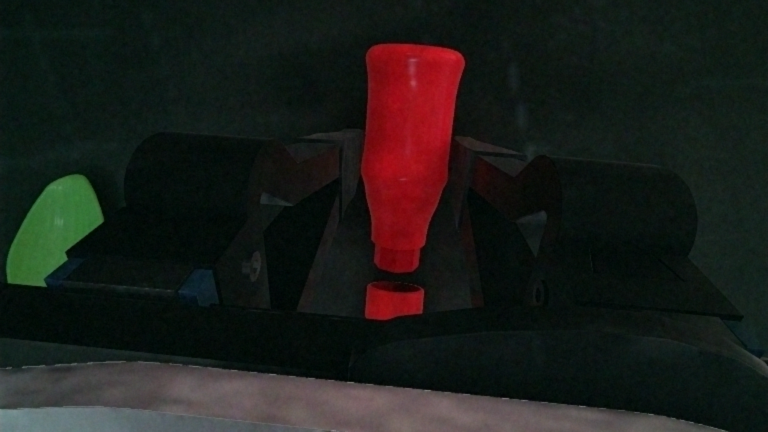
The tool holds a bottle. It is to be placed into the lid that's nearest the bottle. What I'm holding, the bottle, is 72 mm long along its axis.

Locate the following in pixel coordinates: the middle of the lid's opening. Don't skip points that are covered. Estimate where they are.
(395, 286)
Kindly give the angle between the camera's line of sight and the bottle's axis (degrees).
67°
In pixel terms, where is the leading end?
(396, 263)
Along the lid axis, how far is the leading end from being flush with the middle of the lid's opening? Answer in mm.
8.3 mm
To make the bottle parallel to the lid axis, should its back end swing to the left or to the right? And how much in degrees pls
Left, 1°
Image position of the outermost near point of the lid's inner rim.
(395, 291)
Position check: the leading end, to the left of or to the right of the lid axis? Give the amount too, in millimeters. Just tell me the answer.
Left, 0.5 mm
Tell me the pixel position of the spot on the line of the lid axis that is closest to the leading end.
(397, 263)
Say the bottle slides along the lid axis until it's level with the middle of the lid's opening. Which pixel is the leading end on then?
(394, 286)
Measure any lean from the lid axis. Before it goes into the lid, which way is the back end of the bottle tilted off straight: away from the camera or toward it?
The back end is tilted 15° toward the camera.
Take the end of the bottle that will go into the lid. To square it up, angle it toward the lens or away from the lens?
Toward the lens
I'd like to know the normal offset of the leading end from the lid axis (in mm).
0.5 mm
